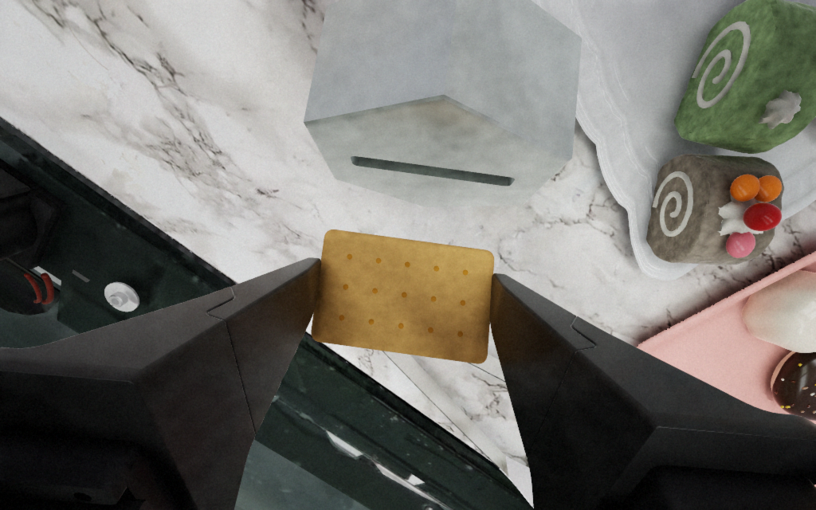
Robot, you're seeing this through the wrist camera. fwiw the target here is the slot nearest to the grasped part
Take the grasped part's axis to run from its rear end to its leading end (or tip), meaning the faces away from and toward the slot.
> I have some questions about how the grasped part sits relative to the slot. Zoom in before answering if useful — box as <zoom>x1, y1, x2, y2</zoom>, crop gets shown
<zoom>270, 100, 580, 410</zoom>
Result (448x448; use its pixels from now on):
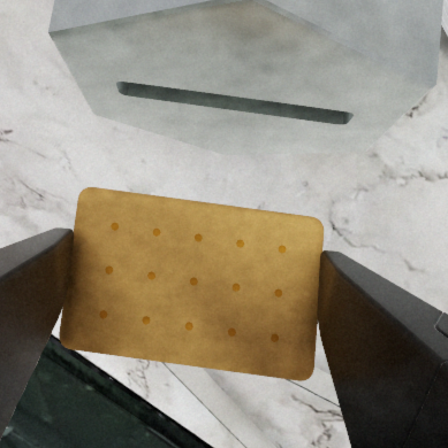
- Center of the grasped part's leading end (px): [202, 203]
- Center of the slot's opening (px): [233, 103]
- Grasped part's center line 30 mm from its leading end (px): [184, 330]
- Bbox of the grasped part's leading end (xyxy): [80, 184, 324, 221]
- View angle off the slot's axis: 68°
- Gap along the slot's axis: 0.027 m
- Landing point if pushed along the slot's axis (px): [218, 94]
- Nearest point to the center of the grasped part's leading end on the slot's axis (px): [218, 208]

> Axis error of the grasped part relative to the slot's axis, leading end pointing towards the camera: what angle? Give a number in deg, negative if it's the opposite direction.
1

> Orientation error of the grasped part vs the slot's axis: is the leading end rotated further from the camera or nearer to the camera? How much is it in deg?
Nearer, 1°

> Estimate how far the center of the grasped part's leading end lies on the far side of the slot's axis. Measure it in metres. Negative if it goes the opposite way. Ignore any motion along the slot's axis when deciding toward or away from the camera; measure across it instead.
-0.004

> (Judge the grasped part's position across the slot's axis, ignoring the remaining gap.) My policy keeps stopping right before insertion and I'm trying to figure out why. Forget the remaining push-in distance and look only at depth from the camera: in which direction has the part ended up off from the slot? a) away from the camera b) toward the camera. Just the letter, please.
b

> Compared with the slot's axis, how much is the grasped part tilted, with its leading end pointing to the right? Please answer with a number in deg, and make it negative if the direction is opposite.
-1

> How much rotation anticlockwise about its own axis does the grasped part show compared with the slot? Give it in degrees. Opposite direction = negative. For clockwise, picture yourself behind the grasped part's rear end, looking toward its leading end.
-1
